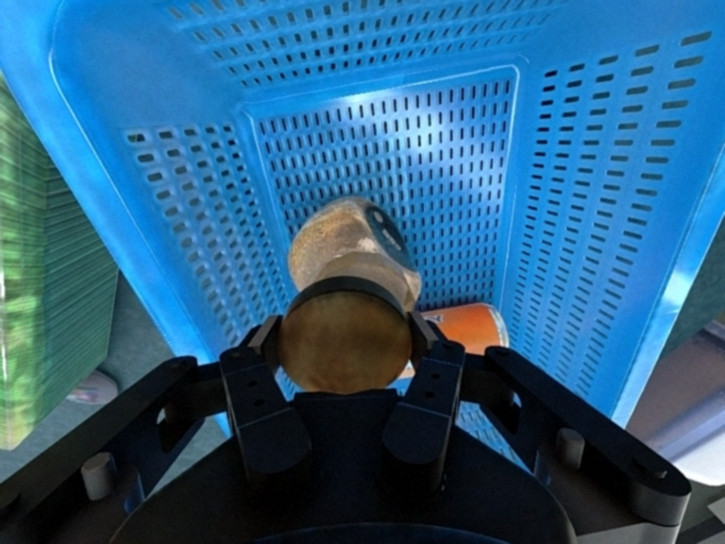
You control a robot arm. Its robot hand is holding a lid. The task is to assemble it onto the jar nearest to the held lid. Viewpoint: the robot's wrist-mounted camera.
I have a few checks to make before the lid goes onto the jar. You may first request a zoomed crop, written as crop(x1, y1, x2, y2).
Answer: crop(200, 170, 480, 450)
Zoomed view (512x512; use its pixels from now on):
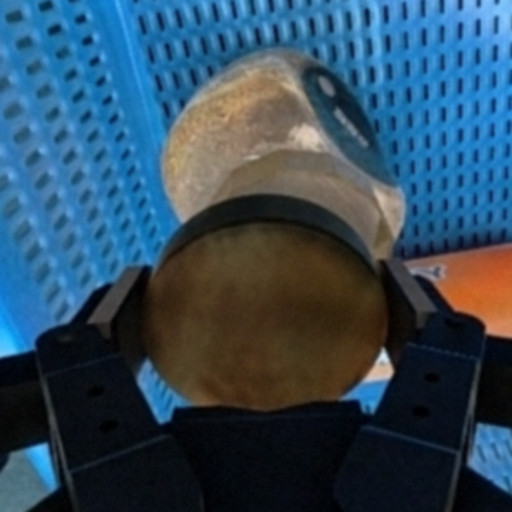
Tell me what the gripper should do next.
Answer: Tilt the lid's back end 5° farther from the camera, pivoting on its leading end. Move the lid 10.2 mm right and 7.1 mm closer to the camera. Then push it straight on.
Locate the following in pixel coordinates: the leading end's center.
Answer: (266, 293)
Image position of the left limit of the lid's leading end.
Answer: (153, 302)
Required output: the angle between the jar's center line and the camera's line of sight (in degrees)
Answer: 36°
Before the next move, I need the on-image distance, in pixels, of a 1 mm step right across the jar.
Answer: 3.3
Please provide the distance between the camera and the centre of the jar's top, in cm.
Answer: 15.6 cm
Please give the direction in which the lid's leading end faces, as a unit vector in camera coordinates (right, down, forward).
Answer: [-0.06, -0.39, 0.92]
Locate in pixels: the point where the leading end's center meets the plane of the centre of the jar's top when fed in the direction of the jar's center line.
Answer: (265, 277)
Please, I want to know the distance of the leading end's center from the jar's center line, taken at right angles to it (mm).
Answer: 12.4 mm
